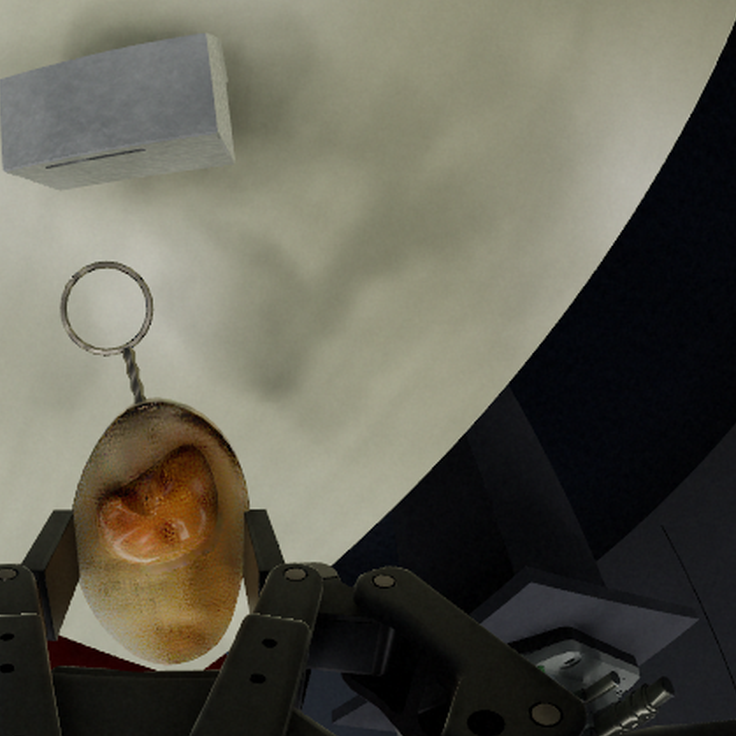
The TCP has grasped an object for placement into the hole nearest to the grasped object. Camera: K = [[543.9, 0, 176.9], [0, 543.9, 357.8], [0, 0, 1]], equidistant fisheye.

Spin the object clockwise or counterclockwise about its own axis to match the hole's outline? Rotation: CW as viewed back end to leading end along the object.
counterclockwise

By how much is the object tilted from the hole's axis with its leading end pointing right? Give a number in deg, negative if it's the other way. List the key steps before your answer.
Leading end at [101, 261]
50 mm back along its center line: [119, 440]
If it were straight, that would be at [121, 440]
The difference has a component of 1.8 px left
At about 3.54 px/mm, that's 1.8 / 3.54 = 0.5 mm
Its back end leans asin(0.5 / 50) = 1° that way, so its leading end points right
Answer: 1

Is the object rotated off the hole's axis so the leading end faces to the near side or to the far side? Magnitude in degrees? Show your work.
If it were straight, the object would be seen about 86° from end-on
It's seen about 87° from end-on
Its back end leans 87 - 86 = 1° to the far side, so its leading end points to the near side
Answer: 1° to the near side

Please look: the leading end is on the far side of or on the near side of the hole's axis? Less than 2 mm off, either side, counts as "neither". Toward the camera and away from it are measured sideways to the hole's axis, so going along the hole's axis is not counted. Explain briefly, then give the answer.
Leading end at [101, 261], hole at [93, 158]
Gap along the axis ≈ 25.1 mm
Pushed straight in, it lands at [93, 171]
Its miss has a component of 13.4 px to the far side
Scale that way ≈ 0.91 px/mm
Offset = 13.4 / 0.91 = 14.7 mm
Answer: far side

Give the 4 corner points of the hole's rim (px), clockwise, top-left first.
[43, 166], [144, 148], [146, 150], [47, 168]

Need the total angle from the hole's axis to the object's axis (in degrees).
1
